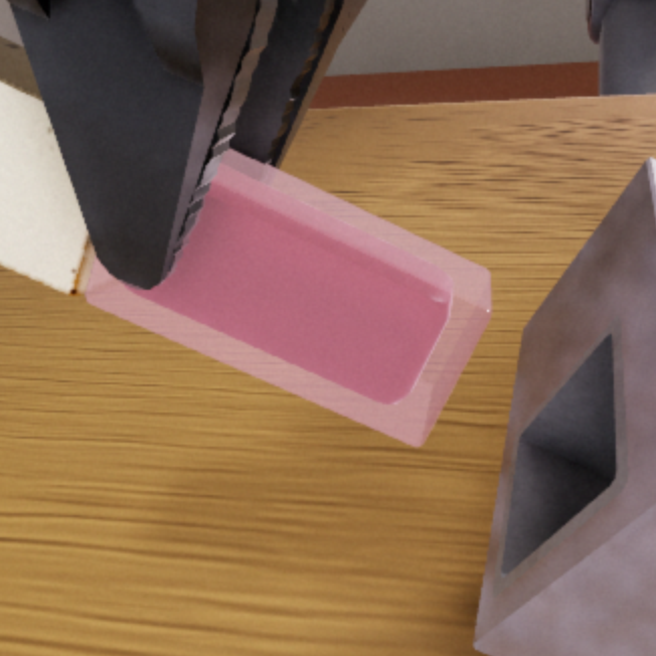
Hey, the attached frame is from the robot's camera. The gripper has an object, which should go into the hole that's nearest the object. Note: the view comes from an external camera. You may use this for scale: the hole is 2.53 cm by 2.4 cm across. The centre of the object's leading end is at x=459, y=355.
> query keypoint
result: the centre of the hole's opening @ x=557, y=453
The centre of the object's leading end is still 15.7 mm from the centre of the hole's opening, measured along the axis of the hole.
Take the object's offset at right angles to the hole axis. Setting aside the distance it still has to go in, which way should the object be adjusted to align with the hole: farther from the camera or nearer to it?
Nearer
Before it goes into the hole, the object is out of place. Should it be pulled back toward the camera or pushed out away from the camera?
Pulled back
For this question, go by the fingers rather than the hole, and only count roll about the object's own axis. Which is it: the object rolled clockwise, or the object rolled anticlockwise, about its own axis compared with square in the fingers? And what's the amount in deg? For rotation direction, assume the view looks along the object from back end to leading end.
13° anticlockwise
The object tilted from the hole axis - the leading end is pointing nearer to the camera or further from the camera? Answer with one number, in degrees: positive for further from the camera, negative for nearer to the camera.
-1
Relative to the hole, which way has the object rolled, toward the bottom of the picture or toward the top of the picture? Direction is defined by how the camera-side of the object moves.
Up
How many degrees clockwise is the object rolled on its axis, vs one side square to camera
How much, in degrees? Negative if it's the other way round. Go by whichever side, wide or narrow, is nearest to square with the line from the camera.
22
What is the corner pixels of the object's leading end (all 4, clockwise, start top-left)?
x=493, y=270, x=495, y=313, x=420, y=453, x=433, y=385
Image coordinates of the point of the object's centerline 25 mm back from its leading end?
x=290, y=277
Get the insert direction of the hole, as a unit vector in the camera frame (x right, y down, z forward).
[0.89, 0.43, 0.12]
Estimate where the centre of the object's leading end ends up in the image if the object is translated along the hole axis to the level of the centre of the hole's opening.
x=559, y=402
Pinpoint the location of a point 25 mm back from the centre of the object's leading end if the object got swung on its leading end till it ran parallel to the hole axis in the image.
x=291, y=274
